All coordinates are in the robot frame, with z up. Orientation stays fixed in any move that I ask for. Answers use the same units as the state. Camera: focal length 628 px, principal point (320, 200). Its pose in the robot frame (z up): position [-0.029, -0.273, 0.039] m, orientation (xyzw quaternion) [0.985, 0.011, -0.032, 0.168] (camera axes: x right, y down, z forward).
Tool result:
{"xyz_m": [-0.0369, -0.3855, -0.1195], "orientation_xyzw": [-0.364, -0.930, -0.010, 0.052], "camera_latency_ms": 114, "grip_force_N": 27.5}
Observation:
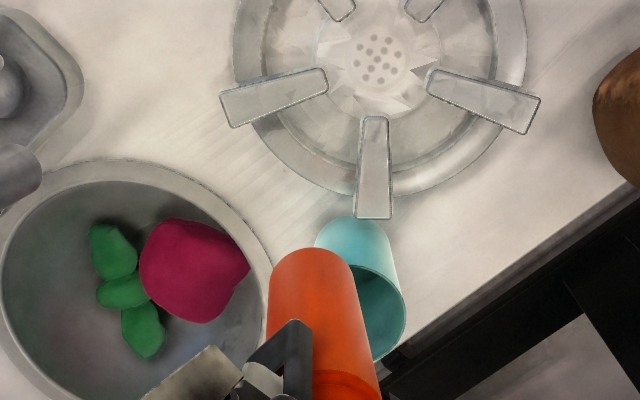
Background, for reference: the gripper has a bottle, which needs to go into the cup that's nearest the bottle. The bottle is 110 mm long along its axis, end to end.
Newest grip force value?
27.5 N
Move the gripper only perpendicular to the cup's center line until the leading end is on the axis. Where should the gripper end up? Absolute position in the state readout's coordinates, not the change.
[-0.0218, -0.4025, -0.1195]
